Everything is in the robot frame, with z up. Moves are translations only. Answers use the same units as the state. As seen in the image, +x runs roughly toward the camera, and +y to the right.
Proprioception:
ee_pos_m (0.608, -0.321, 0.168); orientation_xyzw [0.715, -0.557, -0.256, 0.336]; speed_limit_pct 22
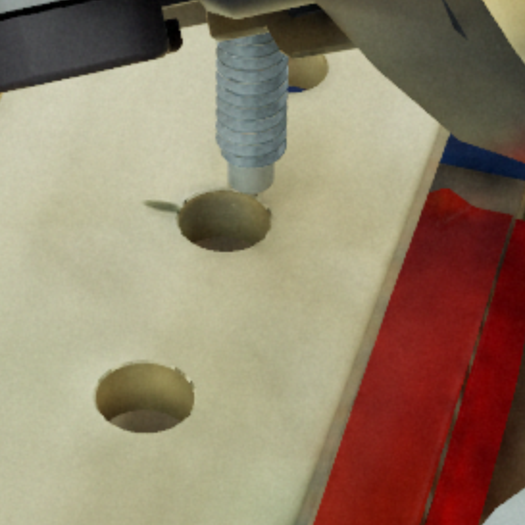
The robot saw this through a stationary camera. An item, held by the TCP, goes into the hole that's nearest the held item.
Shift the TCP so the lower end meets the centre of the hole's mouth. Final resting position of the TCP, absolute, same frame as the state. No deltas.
(0.613, -0.326, 0.165)
